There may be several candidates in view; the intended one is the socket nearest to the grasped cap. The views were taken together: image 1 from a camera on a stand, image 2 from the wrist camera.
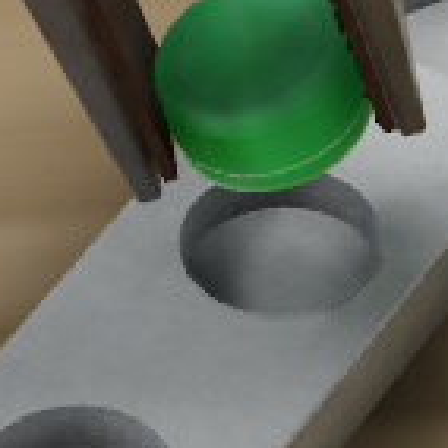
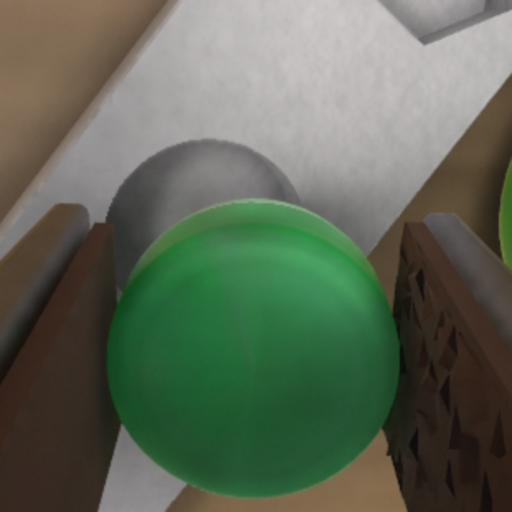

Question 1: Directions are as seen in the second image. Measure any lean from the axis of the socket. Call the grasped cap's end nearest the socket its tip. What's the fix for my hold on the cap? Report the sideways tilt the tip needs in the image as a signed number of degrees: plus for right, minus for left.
-14°
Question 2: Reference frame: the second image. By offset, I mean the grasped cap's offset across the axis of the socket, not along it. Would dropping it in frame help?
No
